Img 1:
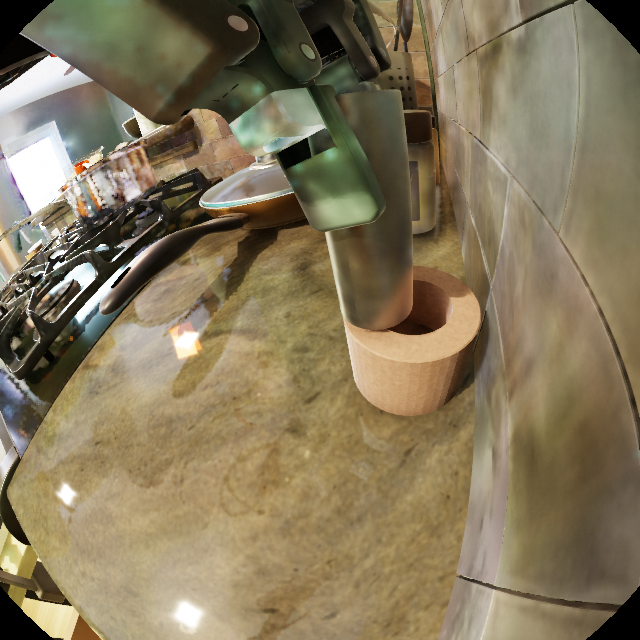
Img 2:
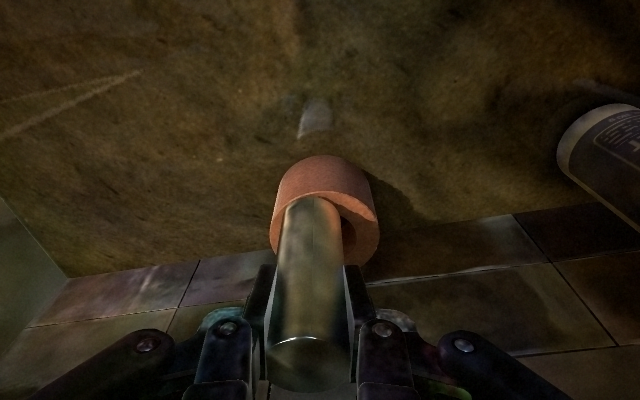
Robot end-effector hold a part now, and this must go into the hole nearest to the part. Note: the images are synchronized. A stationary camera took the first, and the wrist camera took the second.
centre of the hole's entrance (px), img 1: [412, 304]
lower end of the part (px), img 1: [376, 305]
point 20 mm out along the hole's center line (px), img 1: [413, 263]
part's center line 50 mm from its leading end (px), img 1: [362, 182]
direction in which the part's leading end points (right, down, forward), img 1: [0.19, 0.72, 0.67]
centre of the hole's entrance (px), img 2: [324, 238]
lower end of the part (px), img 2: [311, 220]
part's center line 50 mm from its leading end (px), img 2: [308, 297]
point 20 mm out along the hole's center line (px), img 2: [324, 265]
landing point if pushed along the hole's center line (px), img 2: [311, 218]
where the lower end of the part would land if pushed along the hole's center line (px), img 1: [376, 308]
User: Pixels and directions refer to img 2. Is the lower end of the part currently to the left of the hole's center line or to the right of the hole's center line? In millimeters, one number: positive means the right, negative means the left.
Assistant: -6.9
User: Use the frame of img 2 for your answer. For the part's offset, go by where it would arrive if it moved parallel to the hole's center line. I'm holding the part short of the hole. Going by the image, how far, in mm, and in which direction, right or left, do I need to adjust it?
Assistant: 6.9 mm, right
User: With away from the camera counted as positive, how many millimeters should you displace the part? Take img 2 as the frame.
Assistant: 13.1 mm
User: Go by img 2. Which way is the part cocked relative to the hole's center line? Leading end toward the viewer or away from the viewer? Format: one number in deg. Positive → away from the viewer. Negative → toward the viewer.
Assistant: 1
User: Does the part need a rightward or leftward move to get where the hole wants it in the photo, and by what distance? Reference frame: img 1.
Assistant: Rightward, 14.6 mm
